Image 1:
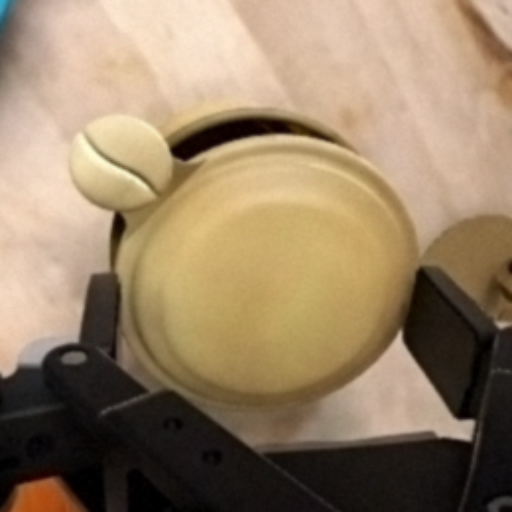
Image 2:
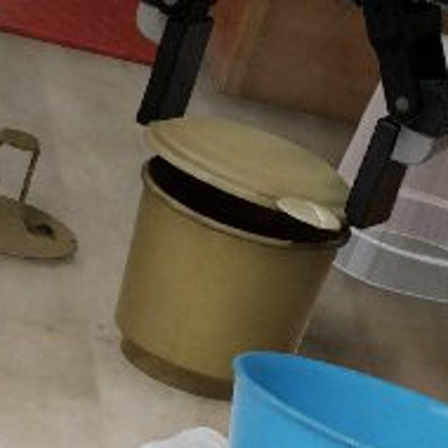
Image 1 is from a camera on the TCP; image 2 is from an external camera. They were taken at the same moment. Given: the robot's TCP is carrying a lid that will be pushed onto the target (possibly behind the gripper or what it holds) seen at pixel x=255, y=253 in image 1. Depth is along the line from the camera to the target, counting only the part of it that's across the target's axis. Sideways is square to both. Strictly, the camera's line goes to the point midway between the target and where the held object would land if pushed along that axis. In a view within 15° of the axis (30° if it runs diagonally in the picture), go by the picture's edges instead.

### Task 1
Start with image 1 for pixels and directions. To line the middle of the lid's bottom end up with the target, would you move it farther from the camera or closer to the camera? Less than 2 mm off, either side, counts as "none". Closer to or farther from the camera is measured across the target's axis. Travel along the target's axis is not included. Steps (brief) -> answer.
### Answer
Image 1: leading end at (270, 285), target at (255, 253)
Image 2: leading end at (253, 175), target at (246, 197)
Let g be the gap along the axis, d the offset away from image 1's camera, and s the offset to the right in image 1
s ≈ -0.2 mm
In image 1 it looks 8.3 mm out along the axis: 0.41 g + 0.91 d = 8.3
In image 2 it looks 7.4 mm out along the axis: 0.96 g + 0.3 d - 0.02 s = 7.4
Solving: g = 5.6 mm, d = 6.6 mm
So: closer
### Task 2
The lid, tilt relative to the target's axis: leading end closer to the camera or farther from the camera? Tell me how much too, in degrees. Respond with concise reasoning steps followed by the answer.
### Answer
Leading end at (270, 285)
10 mm back along its center line: (277, 307)
If it were straight, that would be at (278, 304)
The difference has a component of 2.9 px farther from the camera
At about 3.86 px/mm, that's 2.9 / 3.86 = 0.8 mm
Its back end leans asin(0.8 / 10) = 5° that way, so its leading end points closer to the camera
So: 5° closer
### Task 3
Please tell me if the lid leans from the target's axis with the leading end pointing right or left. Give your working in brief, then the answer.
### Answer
Leading end at (270, 285)
10 mm back along its center line: (277, 307)
If it were straight, that would be at (278, 304)
The difference has a component of 2.6 px left
At about 4.41 px/mm, that's 2.6 / 4.41 = 0.6 mm
Its back end leans asin(0.6 / 10) = 3° that way, so its leading end points right
So: right
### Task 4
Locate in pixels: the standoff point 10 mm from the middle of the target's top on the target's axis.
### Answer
(263, 270)
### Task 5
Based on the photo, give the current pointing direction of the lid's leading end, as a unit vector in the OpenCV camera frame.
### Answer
[0.01, -0.48, 0.88]
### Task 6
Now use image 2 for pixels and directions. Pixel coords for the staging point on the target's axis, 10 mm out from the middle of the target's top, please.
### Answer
(256, 169)
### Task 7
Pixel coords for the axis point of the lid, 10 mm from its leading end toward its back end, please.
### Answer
(264, 146)
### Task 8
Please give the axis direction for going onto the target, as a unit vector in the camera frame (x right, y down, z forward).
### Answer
[-0.30, 0.88, 0.36]
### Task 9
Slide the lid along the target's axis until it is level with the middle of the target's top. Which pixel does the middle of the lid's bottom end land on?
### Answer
(247, 191)
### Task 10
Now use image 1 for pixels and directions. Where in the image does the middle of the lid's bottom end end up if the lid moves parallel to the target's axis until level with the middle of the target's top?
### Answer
(265, 276)
